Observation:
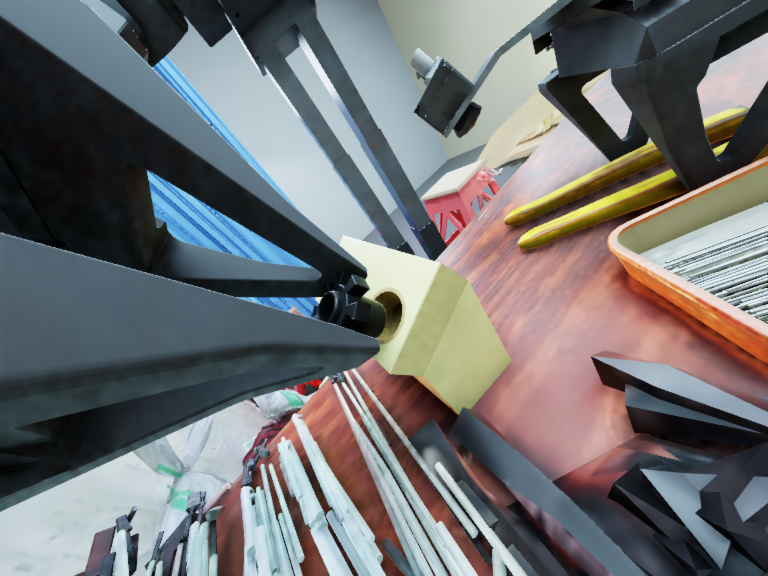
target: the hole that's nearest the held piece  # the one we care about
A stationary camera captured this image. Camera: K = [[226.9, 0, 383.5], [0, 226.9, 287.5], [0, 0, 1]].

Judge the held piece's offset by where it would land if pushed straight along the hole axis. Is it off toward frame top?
No
